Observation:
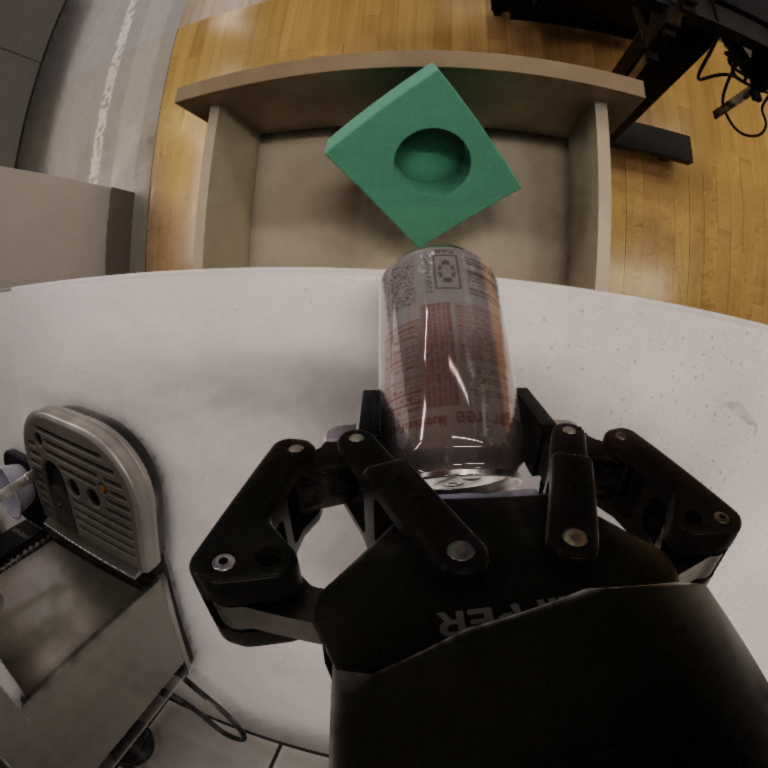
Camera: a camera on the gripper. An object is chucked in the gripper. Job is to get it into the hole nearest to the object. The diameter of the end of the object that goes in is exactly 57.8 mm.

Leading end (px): (436, 275)
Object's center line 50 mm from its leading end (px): (445, 363)
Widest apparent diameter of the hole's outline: 77 px
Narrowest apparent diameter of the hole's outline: 68 px
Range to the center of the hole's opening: 31.8 cm
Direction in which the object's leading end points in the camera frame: [0.00, -0.91, 0.42]
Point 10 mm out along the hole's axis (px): (434, 168)
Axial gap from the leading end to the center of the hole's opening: 0.1355 m
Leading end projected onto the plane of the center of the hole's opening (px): (415, 168)
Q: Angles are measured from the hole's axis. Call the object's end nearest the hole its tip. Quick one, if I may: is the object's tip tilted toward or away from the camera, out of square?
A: Toward
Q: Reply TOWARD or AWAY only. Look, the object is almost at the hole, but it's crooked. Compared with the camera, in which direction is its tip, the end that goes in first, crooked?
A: TOWARD
